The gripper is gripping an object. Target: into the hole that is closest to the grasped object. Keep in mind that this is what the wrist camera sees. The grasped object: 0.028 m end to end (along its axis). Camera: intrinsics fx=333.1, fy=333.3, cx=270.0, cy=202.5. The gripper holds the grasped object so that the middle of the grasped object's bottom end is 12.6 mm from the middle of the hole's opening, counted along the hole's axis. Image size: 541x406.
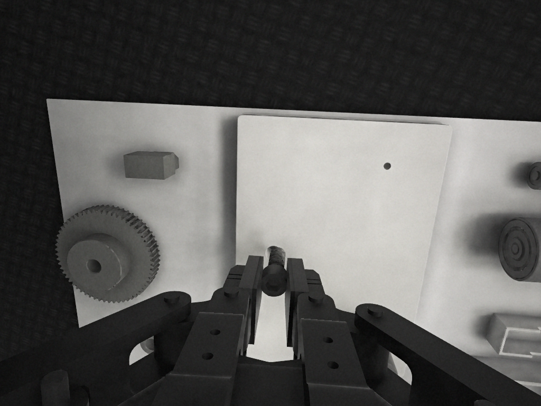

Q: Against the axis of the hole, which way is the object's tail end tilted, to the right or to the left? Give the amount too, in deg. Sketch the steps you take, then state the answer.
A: Leading end at x=277, y=253
20 mm back along its center line: x=274, y=275
If it were straight, that would be at x=274, y=272
The difference has a component of 0.8 px to the right
At about 2.16 px/mm, that's 0.8 / 2.16 = 0.4 mm
Its tail end leans asin(0.4 / 20) = 1° that way, so its leading end points to the left
So: 1° right

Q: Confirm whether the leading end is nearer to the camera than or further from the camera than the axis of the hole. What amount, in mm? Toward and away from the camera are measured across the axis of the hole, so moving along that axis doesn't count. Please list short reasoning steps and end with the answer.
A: Leading end at x=277, y=253, hole at x=273, y=253
Gap along the axis ≈ 12.6 mm
Pushed straight in, it lands at x=279, y=244
Its miss has a component of 10.4 px nearer to the camera
Scale that way ≈ 1.64 px/mm
Offset = 10.4 / 1.64 = 6.3 mm
So: 6.3 mm nearer

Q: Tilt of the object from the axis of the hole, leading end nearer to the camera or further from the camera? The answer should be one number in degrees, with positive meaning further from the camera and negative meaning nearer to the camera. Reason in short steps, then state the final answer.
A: If it were straight, the object would be seen about 26° from end-on
It's seen about 30° from end-on
Its tail end leans 30 - 26 = 4° further from the camera, so its leading end points nearer to the camera
So: -4
